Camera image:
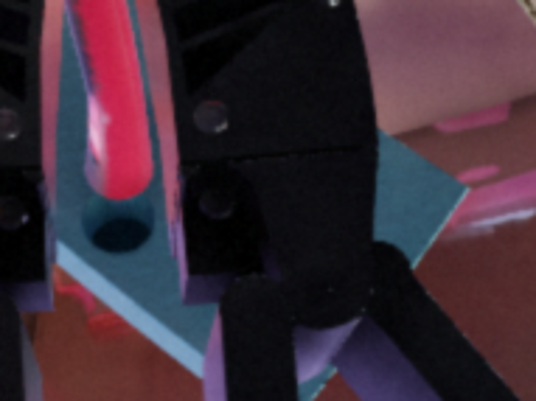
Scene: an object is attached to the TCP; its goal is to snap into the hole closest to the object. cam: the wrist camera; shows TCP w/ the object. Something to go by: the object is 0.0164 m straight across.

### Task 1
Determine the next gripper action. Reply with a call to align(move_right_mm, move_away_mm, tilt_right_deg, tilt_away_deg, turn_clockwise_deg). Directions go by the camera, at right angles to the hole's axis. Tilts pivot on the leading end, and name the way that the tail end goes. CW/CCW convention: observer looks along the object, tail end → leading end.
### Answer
align(-2.0, -9.4, 0, 0, 0)

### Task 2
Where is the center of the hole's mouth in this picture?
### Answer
(118, 219)

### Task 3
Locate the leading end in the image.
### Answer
(118, 168)

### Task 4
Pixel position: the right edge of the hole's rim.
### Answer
(155, 213)

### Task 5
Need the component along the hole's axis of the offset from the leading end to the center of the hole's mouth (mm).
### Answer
11

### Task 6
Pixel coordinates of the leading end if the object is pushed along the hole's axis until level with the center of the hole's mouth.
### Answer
(121, 183)

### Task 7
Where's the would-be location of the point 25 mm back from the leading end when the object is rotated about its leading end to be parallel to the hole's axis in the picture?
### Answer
(113, 129)

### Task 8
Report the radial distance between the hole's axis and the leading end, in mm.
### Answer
10
